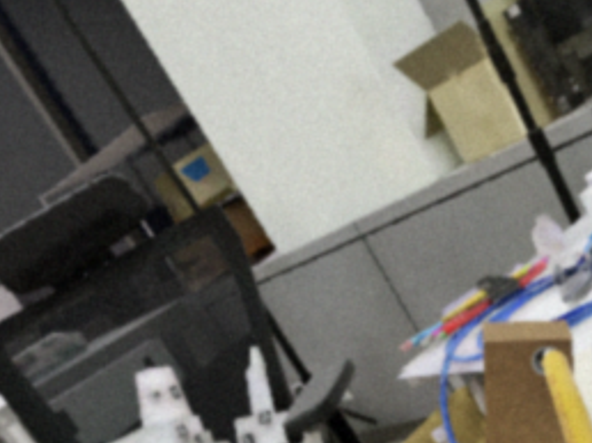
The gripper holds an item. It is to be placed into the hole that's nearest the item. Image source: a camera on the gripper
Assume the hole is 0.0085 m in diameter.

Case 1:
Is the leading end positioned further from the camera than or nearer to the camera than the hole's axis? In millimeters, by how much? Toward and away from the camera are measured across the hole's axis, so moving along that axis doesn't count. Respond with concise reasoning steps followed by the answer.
Leading end at (551, 353), hole at (546, 361)
Gap along the axis ≈ 17.0 mm
Pushed straight in, it lands at (547, 340)
Its miss has a component of 19.4 px nearer to the camera
Scale that way ≈ 2.82 px/mm
Offset = 19.4 / 2.82 = 6.9 mm
Answer: 6.9 mm nearer
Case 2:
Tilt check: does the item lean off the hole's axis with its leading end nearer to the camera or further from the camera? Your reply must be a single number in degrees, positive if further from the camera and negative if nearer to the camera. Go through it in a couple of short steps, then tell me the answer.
If it were straight, the item would be seen about 16° from end-on
It's seen about 14° from end-on
Its rear end leans 16 - 14 = 2° nearer to the camera, so its leading end points further from the camera
Answer: 2
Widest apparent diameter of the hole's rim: 25 px
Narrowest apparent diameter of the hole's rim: 24 px
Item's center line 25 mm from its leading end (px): (558, 373)
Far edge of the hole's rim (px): (550, 372)
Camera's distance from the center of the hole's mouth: 32.8 cm
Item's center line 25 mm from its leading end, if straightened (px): (557, 375)
